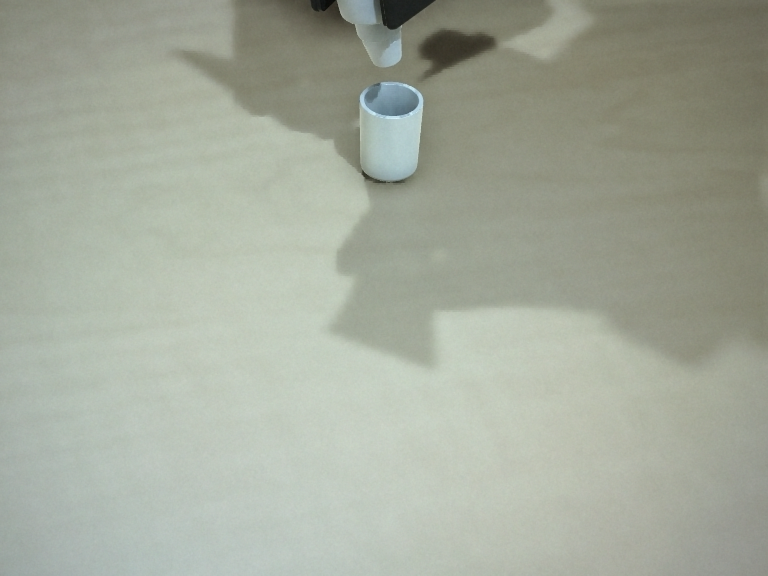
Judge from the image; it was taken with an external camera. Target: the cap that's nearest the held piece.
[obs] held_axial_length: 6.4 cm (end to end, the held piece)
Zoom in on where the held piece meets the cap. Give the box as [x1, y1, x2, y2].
[270, 0, 450, 180]
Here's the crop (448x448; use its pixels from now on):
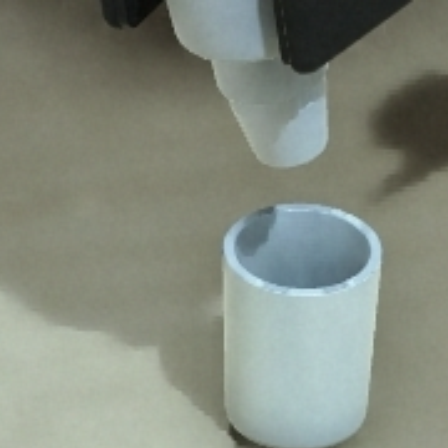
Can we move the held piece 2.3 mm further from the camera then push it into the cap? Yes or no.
No. Tilt the held piece's back end 13.3° to the right, pivoting on its bottom. Then make that move, and push it straight in.
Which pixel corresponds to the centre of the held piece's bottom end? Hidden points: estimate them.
(292, 150)
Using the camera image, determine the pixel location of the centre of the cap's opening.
(302, 249)
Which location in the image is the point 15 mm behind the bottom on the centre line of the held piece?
(259, 19)
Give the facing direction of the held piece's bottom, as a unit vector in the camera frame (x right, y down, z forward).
[0.21, 0.75, 0.63]
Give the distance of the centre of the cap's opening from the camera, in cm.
68.4 cm
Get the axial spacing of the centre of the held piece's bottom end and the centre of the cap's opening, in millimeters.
12.7 mm
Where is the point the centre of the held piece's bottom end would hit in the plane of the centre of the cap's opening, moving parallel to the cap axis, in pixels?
(289, 262)
